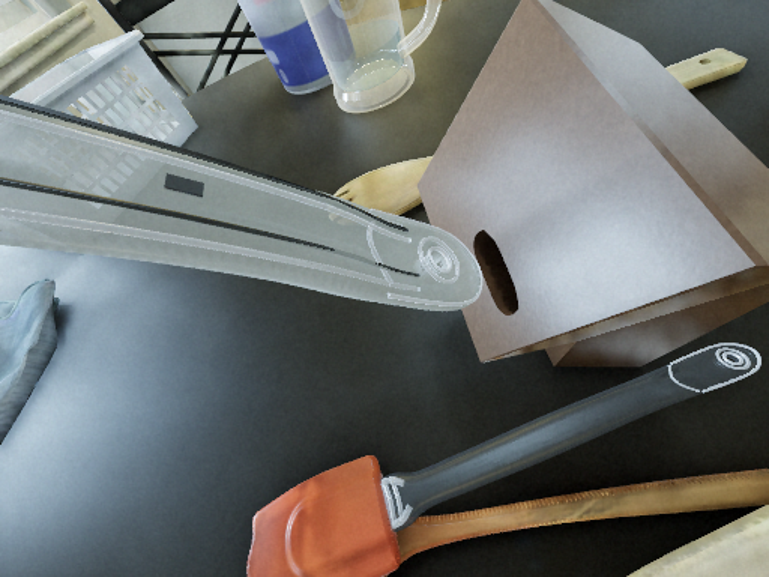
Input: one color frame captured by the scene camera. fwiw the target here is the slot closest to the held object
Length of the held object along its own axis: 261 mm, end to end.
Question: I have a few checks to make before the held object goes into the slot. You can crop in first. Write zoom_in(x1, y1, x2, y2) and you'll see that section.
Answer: zoom_in(120, 10, 600, 490)
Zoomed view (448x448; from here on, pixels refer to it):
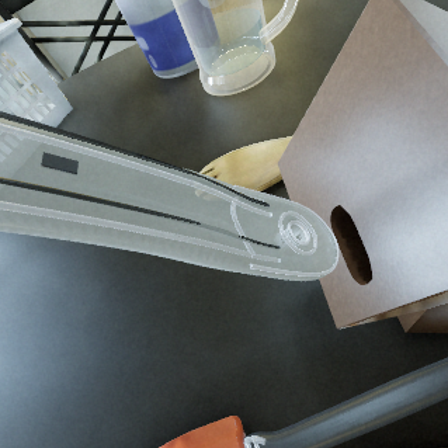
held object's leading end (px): (332, 244)
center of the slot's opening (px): (349, 243)
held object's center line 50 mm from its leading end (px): (156, 211)
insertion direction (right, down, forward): [0.92, -0.07, 0.39]
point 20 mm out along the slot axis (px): (292, 246)
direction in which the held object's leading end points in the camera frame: [0.82, 0.09, 0.56]
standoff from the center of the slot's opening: 5.8 mm
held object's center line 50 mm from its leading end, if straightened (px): (148, 256)
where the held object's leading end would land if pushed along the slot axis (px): (347, 244)

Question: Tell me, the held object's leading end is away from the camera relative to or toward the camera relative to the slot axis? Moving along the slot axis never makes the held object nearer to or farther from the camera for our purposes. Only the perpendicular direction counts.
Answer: away

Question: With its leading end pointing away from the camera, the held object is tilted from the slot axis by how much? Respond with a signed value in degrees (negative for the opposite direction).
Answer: 11
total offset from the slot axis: 1.0 mm
